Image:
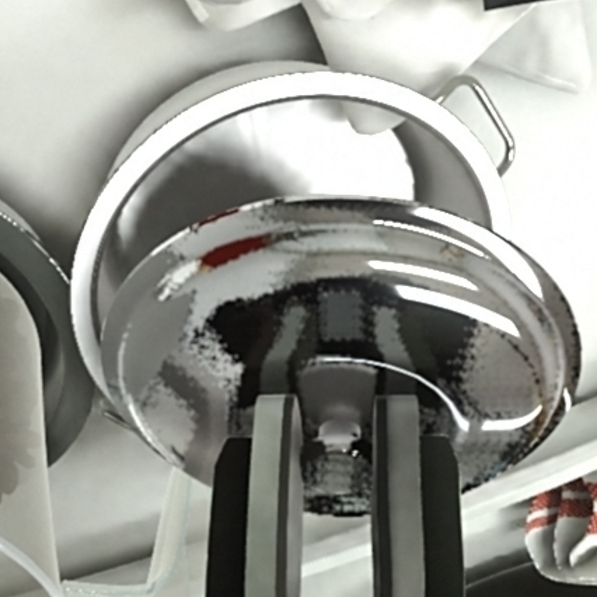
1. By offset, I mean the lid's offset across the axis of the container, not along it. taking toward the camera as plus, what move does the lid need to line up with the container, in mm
+9 mm

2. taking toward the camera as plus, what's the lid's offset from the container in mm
-9 mm

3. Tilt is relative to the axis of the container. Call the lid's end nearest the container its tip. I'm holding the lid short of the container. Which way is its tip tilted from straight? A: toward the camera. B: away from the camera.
A

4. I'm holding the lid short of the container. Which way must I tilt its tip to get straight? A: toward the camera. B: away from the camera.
B

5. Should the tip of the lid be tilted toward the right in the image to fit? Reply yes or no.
no
